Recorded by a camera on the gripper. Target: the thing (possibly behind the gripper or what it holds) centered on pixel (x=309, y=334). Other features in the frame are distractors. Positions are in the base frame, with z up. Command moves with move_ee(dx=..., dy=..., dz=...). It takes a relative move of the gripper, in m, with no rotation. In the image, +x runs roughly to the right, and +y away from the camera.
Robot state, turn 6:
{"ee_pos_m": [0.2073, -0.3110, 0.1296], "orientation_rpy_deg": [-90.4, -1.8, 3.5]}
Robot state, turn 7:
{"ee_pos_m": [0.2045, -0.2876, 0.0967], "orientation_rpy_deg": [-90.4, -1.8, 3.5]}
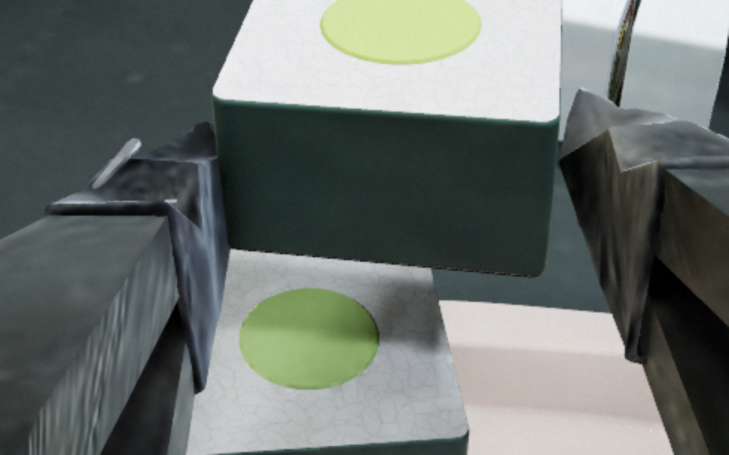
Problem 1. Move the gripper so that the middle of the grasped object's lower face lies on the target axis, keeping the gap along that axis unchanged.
move_ee(dx=-0.0113, dy=-0.0056, dz=0.0000)

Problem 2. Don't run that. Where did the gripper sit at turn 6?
[0.2073, -0.3110, 0.1296]

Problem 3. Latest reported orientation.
[-90.4, -1.8, 3.5]

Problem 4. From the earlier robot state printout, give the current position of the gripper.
[0.2045, -0.2876, 0.0967]
